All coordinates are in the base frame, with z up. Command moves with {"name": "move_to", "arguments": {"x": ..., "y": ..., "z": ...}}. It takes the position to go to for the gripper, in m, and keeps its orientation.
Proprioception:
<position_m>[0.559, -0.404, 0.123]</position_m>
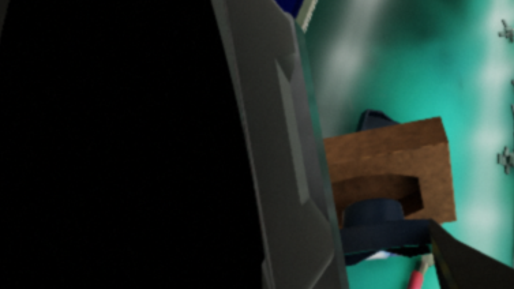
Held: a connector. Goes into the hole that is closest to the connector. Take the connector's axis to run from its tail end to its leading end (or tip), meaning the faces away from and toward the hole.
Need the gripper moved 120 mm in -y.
{"name": "move_to", "arguments": {"x": 0.559, "y": -0.524, "z": 0.123}}
